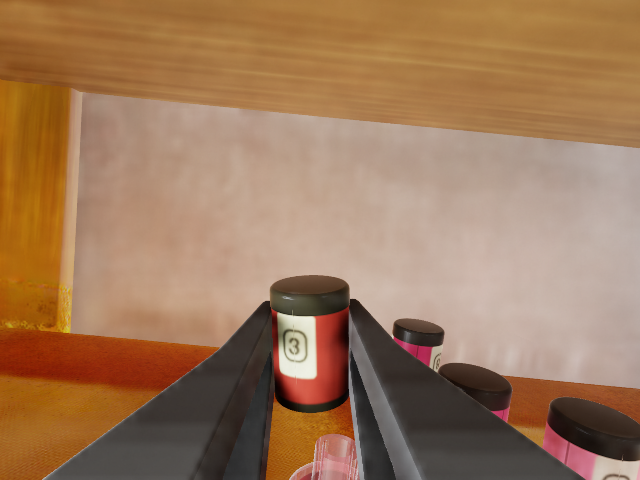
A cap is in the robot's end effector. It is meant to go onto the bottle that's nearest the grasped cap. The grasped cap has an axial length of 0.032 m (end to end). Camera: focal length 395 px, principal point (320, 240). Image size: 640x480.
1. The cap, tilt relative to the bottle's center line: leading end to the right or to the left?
right
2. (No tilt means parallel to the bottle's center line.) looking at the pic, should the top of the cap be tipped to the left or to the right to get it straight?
right
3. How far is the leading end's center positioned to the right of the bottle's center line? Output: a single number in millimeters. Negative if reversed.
-9.2
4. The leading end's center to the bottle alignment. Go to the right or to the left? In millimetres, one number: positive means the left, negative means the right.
-9.2
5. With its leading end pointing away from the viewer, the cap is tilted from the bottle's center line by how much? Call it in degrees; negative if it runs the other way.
4
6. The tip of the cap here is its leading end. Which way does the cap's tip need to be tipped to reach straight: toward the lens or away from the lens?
Toward the lens, by 4°.
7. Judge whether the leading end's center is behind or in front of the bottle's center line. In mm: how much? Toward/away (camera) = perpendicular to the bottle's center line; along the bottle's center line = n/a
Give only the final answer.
0.7 mm behind
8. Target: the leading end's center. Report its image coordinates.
(312, 390)
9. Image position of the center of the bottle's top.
(337, 447)
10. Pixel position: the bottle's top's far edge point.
(338, 434)
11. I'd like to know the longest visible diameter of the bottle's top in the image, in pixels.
45
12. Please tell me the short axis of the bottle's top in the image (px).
27
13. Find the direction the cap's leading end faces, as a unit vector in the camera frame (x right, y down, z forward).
[0.02, 0.99, 0.16]
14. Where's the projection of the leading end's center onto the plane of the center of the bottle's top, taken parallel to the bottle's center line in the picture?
(306, 440)
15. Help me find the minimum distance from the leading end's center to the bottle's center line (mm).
9.2
